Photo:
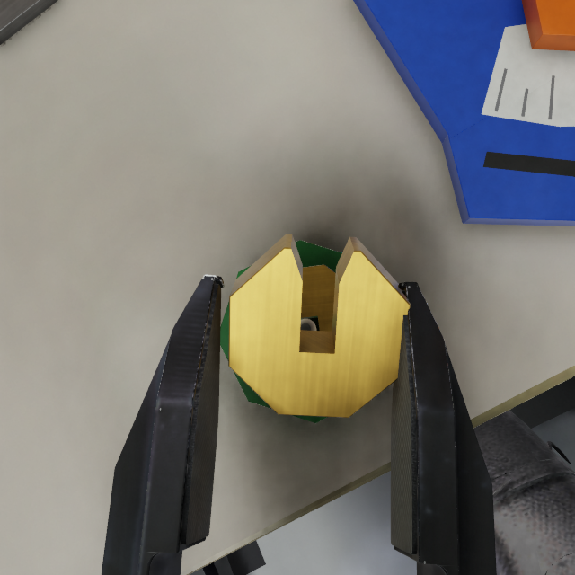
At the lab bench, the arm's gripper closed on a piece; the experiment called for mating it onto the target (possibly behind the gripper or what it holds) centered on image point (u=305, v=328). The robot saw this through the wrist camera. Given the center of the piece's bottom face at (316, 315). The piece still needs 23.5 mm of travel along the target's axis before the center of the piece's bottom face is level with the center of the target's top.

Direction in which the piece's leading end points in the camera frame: [0.03, -0.28, 0.96]
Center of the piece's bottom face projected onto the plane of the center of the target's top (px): (317, 318)
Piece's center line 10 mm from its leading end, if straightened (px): (316, 313)
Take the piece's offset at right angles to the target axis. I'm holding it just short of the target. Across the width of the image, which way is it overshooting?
To the right.
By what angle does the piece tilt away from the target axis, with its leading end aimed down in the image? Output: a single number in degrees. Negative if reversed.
-21
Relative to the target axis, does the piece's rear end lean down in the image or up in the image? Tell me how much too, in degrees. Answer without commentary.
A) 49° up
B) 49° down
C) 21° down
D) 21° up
C
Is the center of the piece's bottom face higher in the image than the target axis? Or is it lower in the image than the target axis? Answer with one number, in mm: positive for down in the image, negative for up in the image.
-3
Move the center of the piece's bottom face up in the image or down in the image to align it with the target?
Down
